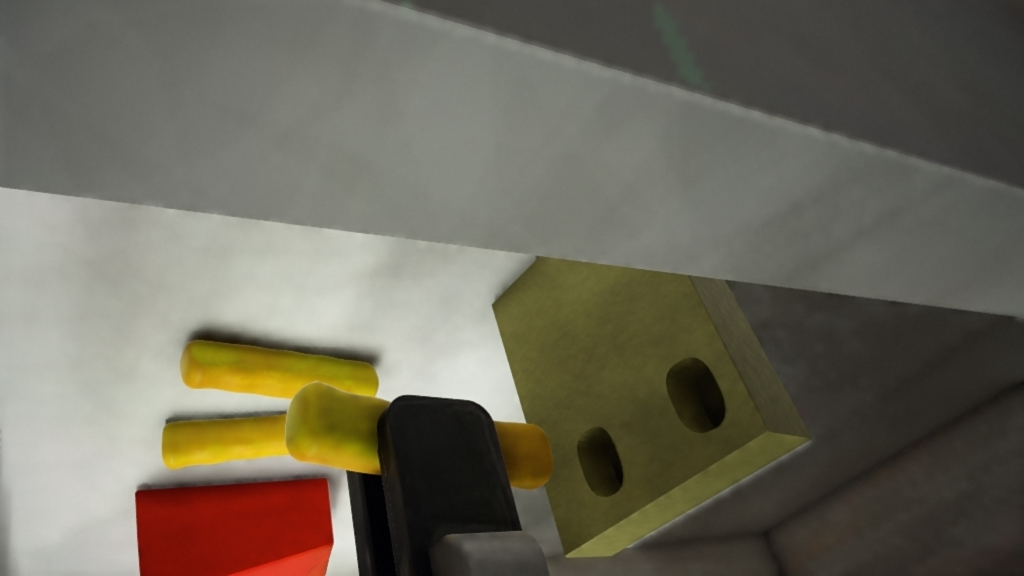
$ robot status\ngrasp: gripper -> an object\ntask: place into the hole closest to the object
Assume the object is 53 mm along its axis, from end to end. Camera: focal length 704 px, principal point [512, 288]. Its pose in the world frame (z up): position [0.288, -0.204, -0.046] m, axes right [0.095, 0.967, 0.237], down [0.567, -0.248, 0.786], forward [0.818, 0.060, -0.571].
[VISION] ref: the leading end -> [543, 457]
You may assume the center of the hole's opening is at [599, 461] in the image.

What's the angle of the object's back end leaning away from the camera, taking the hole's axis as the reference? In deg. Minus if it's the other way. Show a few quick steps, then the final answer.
If it were straight, the object would be seen about 48° from end-on
It's seen about 54° from end-on
Its back end leans 54 - 48 = 6° away from the camera, so its leading end points toward the camera
=> 6
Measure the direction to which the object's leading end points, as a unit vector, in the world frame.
[0.64, 0.76, 0.10]
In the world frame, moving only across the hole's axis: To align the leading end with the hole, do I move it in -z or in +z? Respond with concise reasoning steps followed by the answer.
Move down in the image ≈ -0.2 mm, along [0.35, -0.34, 0.87]
Move away from the camera ≈ 2.7 mm, along [0.63, -0.60, -0.49]
z: -0.2 × 0.87 + 2.7 × -0.49 = -1.5 mm
=> -z
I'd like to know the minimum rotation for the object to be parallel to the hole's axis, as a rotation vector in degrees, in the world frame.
[-4, 4, -4]
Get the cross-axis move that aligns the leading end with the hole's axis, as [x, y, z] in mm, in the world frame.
[1.6, -1.6, -1.5]
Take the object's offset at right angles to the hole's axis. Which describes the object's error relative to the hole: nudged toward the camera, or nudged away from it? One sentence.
It's nudged toward the camera.
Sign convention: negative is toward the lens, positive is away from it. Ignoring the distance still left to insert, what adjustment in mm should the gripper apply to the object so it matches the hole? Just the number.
2.7
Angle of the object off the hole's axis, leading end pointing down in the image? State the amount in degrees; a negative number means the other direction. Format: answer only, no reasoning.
3
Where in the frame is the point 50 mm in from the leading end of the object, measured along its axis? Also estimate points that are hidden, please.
[312, 419]
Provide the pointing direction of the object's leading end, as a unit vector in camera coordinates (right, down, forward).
[0.82, 0.25, 0.51]
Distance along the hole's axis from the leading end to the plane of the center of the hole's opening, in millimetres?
19.9 mm
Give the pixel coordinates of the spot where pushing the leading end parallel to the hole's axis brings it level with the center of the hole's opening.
[608, 463]
